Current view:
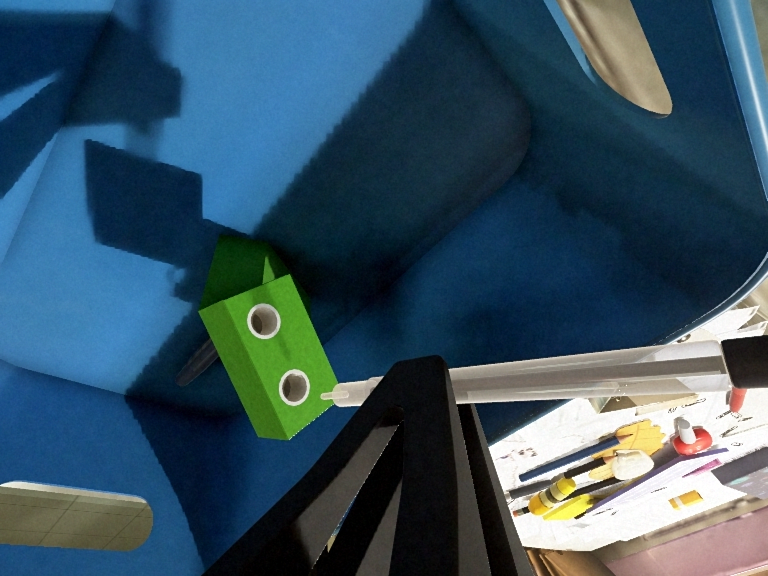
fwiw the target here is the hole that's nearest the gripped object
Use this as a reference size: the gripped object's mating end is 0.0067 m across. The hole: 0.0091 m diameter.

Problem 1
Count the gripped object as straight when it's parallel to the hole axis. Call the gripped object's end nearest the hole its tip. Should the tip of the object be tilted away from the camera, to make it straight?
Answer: Yes
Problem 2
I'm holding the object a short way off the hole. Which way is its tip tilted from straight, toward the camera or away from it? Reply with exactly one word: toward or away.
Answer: toward
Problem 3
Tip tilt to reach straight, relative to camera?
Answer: 4° away from the camera.
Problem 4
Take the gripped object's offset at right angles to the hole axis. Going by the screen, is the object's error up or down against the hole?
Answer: The error is down on the screen.
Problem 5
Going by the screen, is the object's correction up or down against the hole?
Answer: The correction is up on the screen.
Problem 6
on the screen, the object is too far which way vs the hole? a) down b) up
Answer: a
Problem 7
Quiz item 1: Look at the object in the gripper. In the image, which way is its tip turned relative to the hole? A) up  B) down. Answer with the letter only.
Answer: B
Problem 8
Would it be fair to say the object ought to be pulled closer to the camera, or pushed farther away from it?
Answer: pulled
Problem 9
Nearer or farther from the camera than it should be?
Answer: farther
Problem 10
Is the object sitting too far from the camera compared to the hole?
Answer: Yes
